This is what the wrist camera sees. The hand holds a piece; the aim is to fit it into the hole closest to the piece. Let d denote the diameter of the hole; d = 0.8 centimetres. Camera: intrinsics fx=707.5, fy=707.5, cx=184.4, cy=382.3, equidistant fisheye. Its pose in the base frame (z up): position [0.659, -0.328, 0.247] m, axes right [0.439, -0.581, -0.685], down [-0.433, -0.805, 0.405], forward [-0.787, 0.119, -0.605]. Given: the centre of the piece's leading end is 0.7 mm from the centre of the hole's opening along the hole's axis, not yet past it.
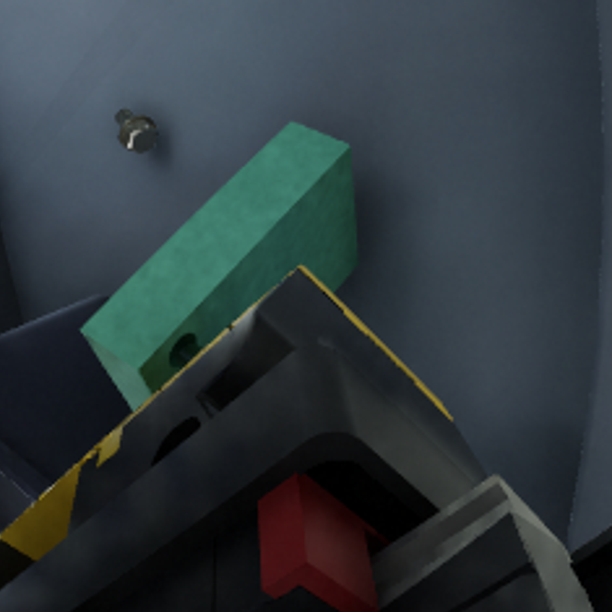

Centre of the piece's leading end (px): (188, 356)
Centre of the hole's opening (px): (183, 350)
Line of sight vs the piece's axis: 50°
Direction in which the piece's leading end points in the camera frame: [-0.63, -0.46, 0.63]
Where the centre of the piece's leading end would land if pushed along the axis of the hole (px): (185, 354)
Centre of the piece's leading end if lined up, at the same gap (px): (185, 352)

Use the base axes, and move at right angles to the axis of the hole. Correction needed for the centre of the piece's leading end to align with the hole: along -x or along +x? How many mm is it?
+x, 1 mm

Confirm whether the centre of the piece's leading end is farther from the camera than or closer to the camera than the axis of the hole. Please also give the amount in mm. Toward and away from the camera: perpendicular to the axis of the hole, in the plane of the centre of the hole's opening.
Farther, 2 mm

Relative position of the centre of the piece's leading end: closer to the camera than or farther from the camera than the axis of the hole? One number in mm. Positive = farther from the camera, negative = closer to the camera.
2

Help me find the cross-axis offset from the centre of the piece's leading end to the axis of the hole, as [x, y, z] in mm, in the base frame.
[1.3, 0.7, 1.0]

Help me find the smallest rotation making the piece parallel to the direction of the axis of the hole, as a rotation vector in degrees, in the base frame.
[7, 4, -7]

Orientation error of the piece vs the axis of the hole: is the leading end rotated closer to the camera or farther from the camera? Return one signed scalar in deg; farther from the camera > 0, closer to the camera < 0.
10

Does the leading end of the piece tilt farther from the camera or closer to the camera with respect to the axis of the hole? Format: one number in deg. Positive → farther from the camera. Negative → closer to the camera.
10
